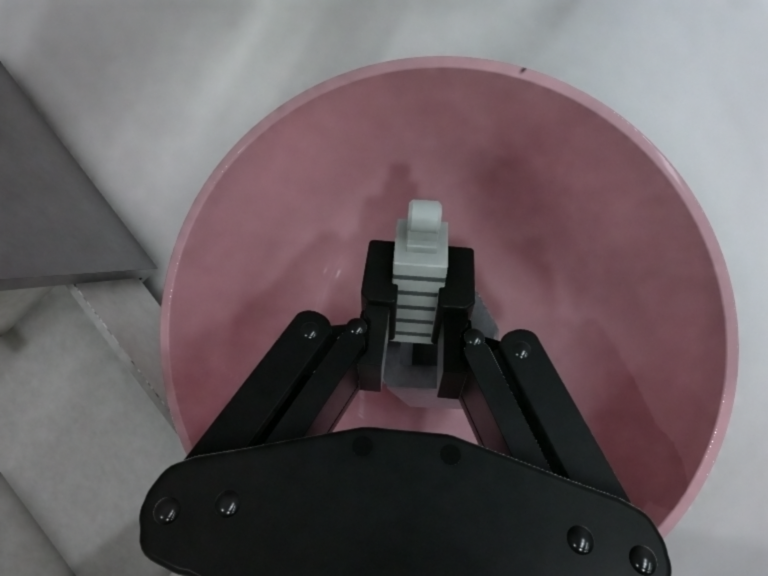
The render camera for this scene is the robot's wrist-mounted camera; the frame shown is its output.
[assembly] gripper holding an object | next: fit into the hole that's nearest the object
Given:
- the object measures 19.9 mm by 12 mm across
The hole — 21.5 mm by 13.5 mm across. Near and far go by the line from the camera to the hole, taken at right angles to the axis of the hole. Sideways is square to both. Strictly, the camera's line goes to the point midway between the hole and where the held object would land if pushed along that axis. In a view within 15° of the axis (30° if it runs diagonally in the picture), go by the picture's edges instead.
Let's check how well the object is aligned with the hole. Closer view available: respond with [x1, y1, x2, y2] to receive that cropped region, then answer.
[280, 120, 580, 420]
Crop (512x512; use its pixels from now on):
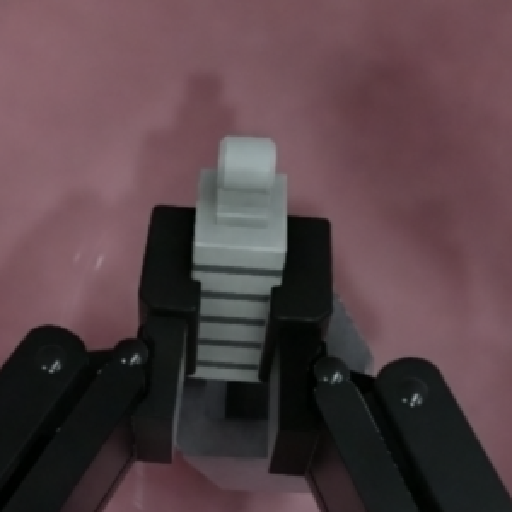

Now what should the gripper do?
Tilt the object's rear end 17 deg left and 14 deg toward the camera, pivoting on its leading end. Shift the object 1.3 mm right and 3.9 mm toward the camera. Then slide it straight in.

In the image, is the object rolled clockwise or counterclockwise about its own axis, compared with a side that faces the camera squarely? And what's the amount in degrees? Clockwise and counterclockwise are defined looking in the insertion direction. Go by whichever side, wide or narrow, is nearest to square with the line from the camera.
Counterclockwise, 3 deg

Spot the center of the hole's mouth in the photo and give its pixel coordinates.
[249, 352]

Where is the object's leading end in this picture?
[228, 326]

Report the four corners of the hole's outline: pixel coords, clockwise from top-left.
[211, 289], [293, 290], [289, 420], [203, 417]

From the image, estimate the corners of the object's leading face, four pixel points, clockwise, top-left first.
[194, 274], [267, 279], [265, 383], [186, 377]

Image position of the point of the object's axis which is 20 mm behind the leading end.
[237, 245]

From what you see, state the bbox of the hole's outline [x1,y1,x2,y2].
[203, 289, 293, 420]

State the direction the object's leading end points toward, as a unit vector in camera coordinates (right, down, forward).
[-0.02, 0.61, 0.80]

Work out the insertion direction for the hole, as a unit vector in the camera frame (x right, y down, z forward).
[0.18, 0.31, 0.93]

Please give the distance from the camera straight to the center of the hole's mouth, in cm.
14.9 cm

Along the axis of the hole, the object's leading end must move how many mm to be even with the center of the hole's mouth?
4.9 mm

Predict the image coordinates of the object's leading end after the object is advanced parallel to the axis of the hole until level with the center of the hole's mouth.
[232, 335]
